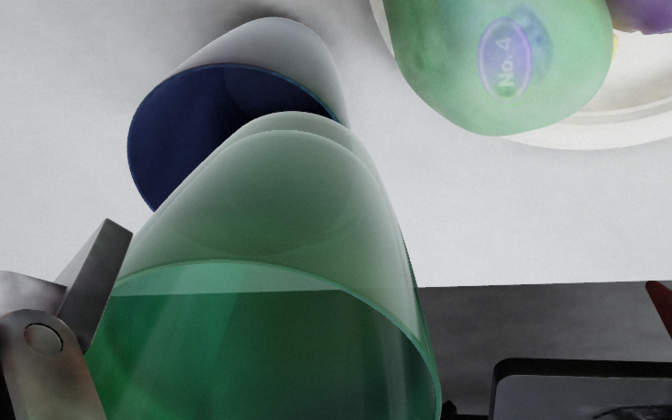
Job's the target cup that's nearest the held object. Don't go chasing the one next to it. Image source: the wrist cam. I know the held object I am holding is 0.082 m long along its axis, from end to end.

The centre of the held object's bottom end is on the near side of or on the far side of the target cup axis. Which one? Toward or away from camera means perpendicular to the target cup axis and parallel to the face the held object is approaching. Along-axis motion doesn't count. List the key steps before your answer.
Leading end at x=297, y=180, target cup at x=240, y=168
Gap along the axis ≈ 14.1 mm
Pushed straight in, it lands at x=302, y=156
Its miss has a component of 29.0 px to the near side
Scale that way ≈ 2.44 px/mm
Offset = 29.0 / 2.44 = 11.9 mm
=> Near side
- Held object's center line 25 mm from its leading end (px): x=287, y=231
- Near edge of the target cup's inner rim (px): x=267, y=72
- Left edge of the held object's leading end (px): x=218, y=157
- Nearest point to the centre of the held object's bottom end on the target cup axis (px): x=231, y=192
